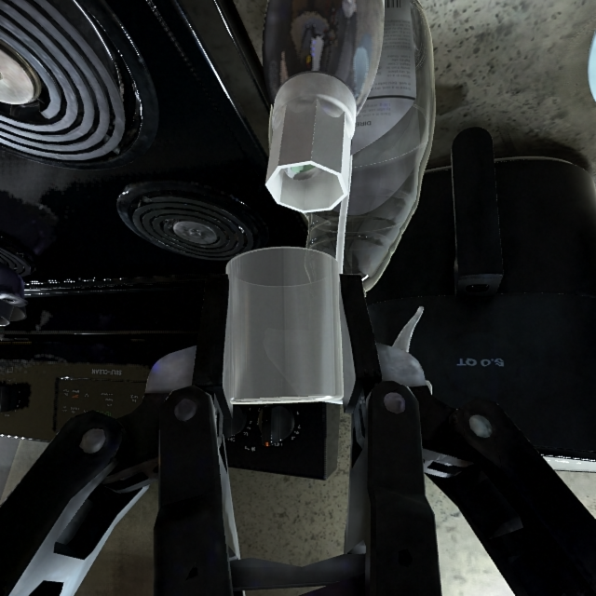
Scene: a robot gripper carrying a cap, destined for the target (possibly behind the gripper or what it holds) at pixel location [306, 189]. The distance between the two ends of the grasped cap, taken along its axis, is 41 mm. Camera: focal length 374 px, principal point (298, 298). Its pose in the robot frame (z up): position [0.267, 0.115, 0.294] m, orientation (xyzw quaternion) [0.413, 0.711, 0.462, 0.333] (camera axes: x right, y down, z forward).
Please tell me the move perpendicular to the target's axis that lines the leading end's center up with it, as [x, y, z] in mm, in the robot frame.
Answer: [1.4, 6.1, 0.0]
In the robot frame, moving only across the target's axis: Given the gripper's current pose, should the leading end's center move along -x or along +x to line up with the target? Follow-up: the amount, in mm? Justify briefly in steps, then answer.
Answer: Move right ≈ 5.1 mm, along [-0.38, 0.92, 0.00]
Move to the far side ≈ 3.7 mm, along [0.92, 0.38, 0.00]
x: 5.1 × -0.38 + 3.7 × 0.92 = 1.5 mm
=> +x, 1.5 mm
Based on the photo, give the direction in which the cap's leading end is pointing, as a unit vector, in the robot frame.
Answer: [-0.01, -0.15, -0.99]
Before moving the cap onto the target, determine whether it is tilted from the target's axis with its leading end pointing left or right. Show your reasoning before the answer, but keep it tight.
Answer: Leading end at (282, 269)
30 mm back along its center line: (285, 363)
If it were straight, that would be at (271, 362)
The difference has a component of 13.5 px right
At about 3.39 px/mm, that's 13.5 / 3.39 = 4.0 mm
Its back end leans asin(4.0 / 30) = 8° that way, so its leading end points left
=> left
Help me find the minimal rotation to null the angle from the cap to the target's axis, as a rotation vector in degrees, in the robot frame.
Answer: [8, -1, 0]
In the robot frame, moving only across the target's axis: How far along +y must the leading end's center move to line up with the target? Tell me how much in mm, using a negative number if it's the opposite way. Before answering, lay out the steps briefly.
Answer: Move right ≈ 5.1 mm, along [-0.38, 0.92, 0.00]
Move to the far side ≈ 3.7 mm, along [0.92, 0.38, 0.00]
y: 5.1 × 0.92 + 3.7 × 0.38 = 6.1 mm
=> 6.1
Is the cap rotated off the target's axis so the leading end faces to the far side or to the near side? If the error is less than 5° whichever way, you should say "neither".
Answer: neither
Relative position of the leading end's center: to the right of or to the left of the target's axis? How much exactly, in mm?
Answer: left, 5.1 mm
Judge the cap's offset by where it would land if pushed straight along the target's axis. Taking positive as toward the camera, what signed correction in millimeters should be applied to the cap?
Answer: -3.7 mm
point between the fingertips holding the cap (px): (283, 292)
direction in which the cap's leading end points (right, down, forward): [-0.04, -0.96, 0.28]
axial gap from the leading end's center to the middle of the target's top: 34.5 mm
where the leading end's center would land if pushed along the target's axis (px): (293, 181)
